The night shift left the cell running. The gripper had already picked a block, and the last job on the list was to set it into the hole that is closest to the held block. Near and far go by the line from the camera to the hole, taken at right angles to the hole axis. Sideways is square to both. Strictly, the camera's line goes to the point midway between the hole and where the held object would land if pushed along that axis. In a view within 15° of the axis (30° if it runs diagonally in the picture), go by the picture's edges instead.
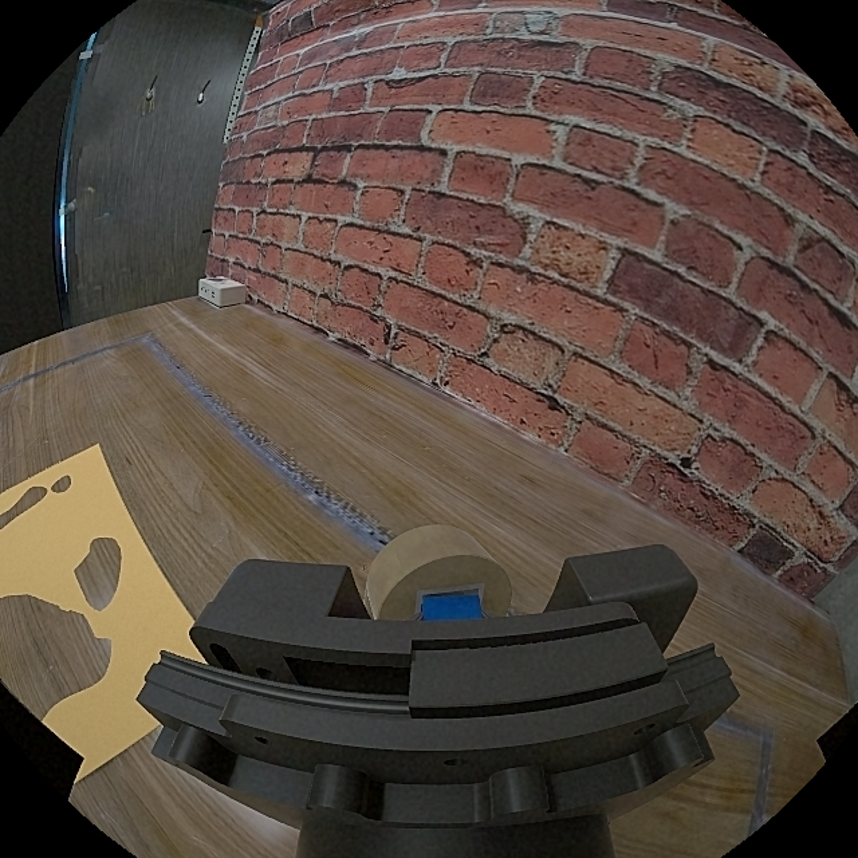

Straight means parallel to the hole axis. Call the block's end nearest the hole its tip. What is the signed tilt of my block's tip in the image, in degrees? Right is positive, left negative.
18°
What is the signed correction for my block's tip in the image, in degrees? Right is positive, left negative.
-18°
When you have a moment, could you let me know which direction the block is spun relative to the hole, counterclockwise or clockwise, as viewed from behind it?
Counterclockwise
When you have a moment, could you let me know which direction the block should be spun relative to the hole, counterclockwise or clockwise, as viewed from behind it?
Clockwise
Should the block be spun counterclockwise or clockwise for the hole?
Clockwise
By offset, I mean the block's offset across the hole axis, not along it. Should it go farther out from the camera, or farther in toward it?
Farther out from the camera, 3 mm.
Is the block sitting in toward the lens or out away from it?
in
